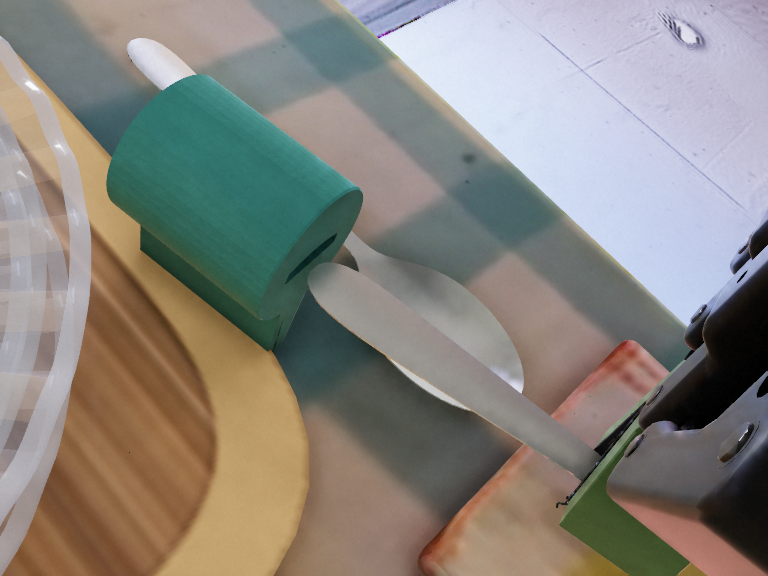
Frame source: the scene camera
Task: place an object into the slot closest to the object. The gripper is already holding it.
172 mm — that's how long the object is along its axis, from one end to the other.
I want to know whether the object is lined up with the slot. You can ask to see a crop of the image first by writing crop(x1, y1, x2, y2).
crop(260, 170, 530, 440)
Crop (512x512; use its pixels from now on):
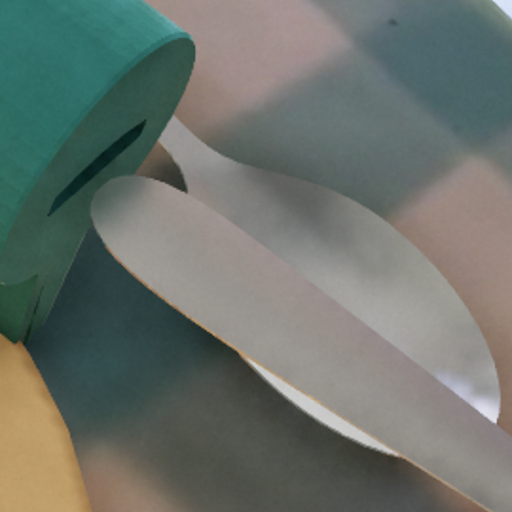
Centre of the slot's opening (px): [100, 163]
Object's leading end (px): [102, 187]
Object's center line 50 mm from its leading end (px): [433, 439]
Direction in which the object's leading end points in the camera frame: [-0.79, -0.59, 0.19]
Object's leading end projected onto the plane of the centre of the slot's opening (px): [85, 173]
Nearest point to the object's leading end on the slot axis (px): [116, 176]
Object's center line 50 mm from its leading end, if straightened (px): [431, 441]
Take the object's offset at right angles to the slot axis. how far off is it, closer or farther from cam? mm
closer, 3 mm
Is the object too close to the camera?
Yes.
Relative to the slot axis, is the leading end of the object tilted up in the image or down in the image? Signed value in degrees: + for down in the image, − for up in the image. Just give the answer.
0
